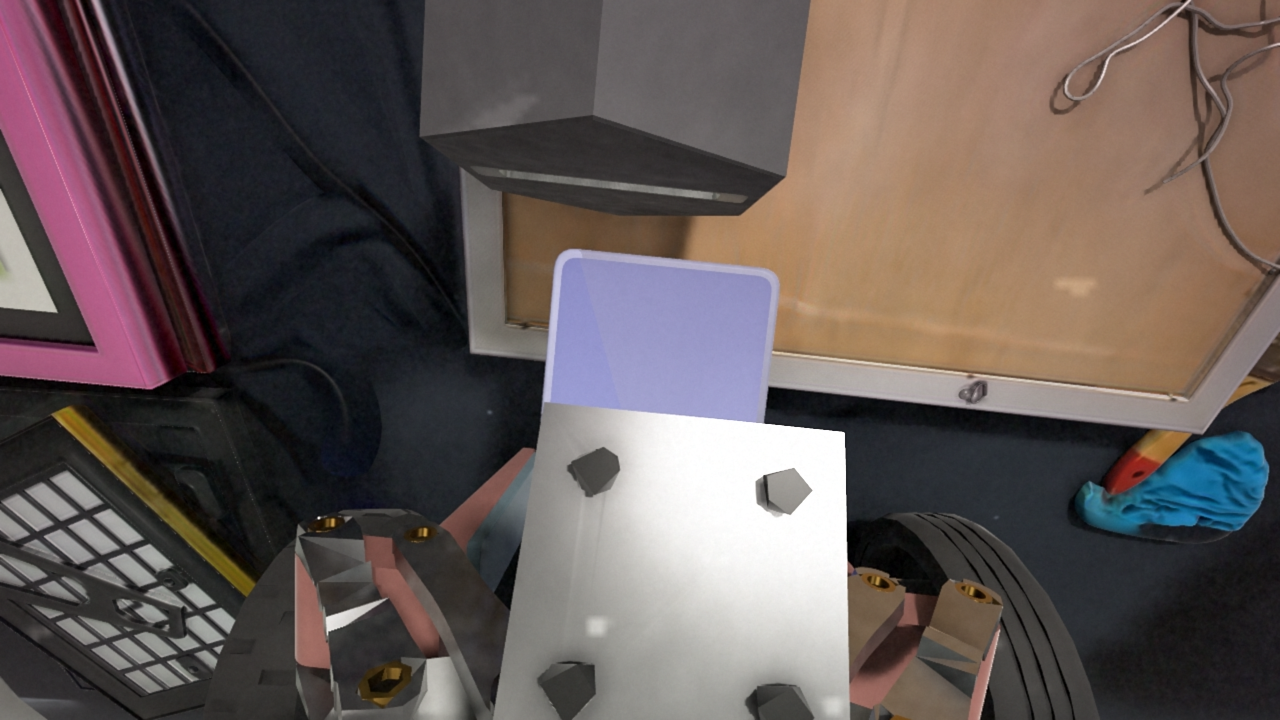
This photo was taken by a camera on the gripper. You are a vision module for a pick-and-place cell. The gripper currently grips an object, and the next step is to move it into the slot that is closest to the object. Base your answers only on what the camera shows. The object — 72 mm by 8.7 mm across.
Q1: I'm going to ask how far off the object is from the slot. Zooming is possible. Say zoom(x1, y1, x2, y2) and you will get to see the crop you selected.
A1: zoom(390, 20, 970, 600)
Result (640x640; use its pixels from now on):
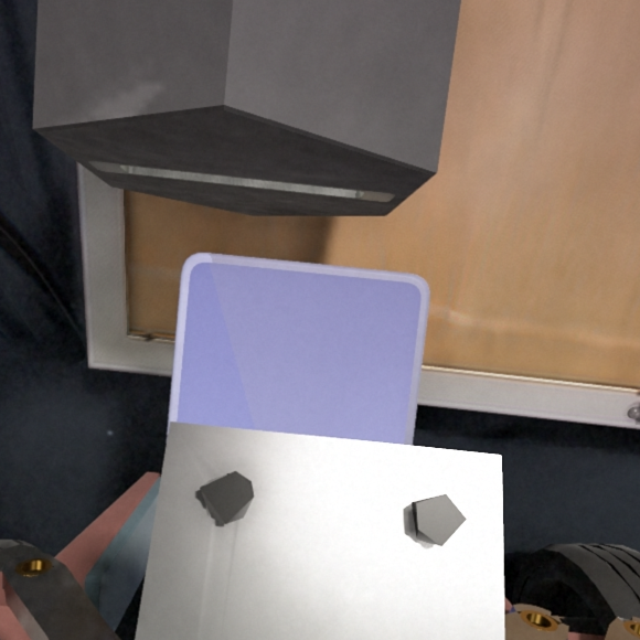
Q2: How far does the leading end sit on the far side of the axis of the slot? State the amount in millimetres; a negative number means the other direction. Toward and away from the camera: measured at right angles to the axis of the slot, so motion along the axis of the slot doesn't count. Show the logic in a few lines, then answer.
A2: Leading end at [307, 264], slot at [243, 182]
Gap along the axis ≈ 22.9 mm
Pushed straight in, it lands at [316, 183]
Its miss has a component of 7.1 px toward the camera
Scale that way ≈ 0.82 px/mm
Offset = 7.1 / 0.82 = 8.7 mm
=> -8.7
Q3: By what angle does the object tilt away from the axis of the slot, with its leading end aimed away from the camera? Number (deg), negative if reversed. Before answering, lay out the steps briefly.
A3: If it were straight, the object would be seen about 85° from end-on
It's seen about 81° from end-on
Its rear end leans 85 - 81 = 4° toward the camera, so its leading end points away from the camera
=> 4
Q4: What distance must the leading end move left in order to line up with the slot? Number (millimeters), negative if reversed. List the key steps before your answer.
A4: Leading end at [307, 264], slot at [243, 182]
Gap along the axis ≈ 22.9 mm
Pushed straight in, it lands at [316, 183]
Its miss has a component of 72.7 px right
Scale that way ≈ 3.4 px/mm
Offset = 72.7 / 3.4 = 21.4 mm
=> 21.4
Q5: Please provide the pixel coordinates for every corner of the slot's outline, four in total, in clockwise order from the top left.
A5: [118, 164], [365, 191], [360, 198], [127, 173]
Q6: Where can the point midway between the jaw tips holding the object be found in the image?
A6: [280, 507]
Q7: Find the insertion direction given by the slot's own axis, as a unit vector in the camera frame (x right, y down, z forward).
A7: [0.10, -0.99, -0.13]
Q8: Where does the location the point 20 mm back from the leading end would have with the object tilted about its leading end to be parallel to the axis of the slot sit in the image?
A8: [299, 332]
